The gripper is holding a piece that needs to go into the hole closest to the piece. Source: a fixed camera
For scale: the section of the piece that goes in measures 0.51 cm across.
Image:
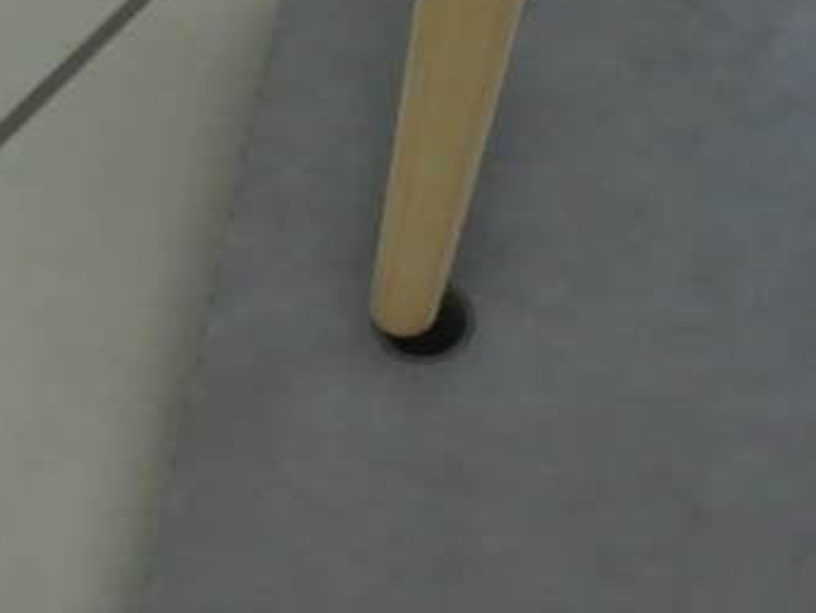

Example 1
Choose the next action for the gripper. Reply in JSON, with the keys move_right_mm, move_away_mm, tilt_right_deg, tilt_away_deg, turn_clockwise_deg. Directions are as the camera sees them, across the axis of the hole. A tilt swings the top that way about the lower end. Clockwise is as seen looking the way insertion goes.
{"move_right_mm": 1.6, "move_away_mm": 0.4, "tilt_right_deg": -6, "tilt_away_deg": 8, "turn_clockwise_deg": 0}
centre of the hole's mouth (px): (424, 320)
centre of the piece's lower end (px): (402, 309)
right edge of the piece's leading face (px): (436, 310)
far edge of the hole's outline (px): (422, 284)
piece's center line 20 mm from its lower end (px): (432, 173)
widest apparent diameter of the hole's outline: 87 px
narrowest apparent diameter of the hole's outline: 72 px
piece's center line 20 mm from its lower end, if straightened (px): (396, 134)
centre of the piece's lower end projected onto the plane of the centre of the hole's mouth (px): (403, 324)
